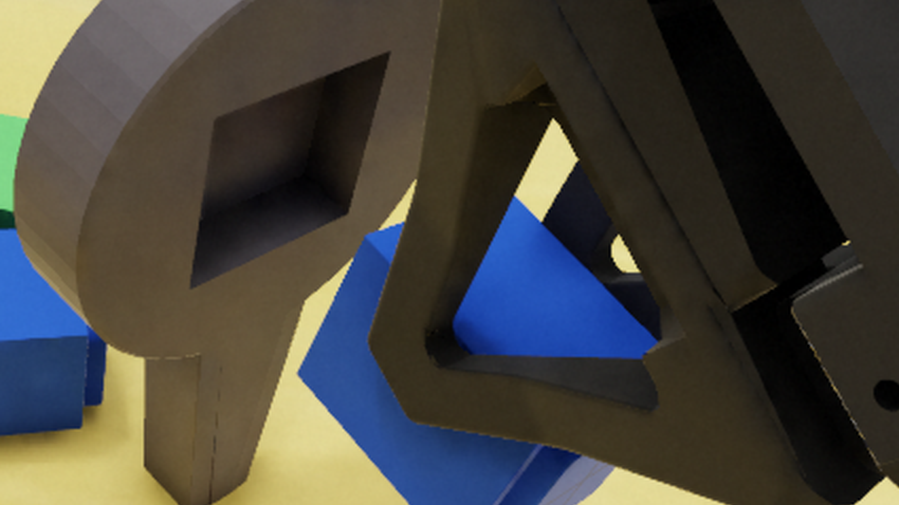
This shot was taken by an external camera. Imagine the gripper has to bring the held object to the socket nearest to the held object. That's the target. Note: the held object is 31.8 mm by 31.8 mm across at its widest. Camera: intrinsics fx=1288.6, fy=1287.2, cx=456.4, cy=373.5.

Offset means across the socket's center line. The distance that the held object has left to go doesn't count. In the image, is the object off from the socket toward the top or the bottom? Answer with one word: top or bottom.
bottom
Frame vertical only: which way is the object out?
Toward the bottom
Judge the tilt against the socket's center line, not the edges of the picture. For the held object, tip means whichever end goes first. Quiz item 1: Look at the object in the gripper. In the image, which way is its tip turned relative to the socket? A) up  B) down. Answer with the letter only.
A
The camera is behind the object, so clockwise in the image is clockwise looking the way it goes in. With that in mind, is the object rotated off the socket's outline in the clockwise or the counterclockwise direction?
It's rotated off in the clockwise direction.
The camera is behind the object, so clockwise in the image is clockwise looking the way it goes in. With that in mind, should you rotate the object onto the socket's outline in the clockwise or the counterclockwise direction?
Rotate it in the counterclockwise direction.
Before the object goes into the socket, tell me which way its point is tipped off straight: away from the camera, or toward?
Toward
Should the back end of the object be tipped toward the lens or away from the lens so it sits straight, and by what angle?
Toward the lens, 2.7°
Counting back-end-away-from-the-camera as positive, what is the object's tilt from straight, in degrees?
2.7 degrees
